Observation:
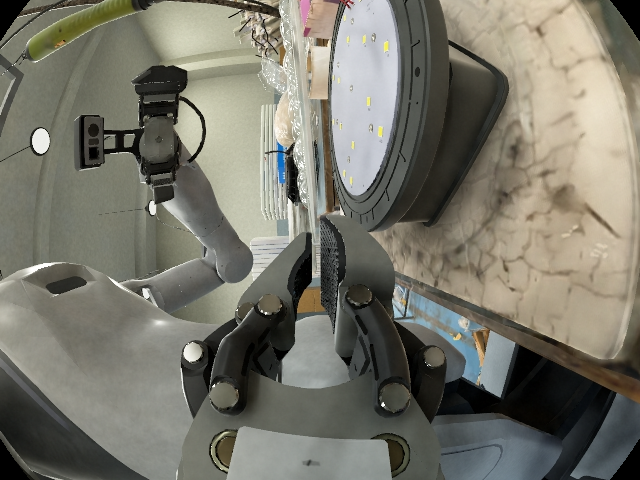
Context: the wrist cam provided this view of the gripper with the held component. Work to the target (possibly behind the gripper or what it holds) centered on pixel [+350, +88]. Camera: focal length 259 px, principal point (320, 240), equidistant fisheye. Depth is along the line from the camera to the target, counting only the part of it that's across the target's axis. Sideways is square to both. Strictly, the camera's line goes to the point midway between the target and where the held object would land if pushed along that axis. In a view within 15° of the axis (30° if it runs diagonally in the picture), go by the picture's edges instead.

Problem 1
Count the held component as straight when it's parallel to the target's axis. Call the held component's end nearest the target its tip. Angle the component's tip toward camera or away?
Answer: away
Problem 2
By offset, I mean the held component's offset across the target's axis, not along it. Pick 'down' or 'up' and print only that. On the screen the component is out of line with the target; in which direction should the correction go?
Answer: up
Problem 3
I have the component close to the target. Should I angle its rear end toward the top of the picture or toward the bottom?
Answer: Top
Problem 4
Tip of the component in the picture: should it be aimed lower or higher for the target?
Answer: lower
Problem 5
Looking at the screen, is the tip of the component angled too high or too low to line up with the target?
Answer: Too high
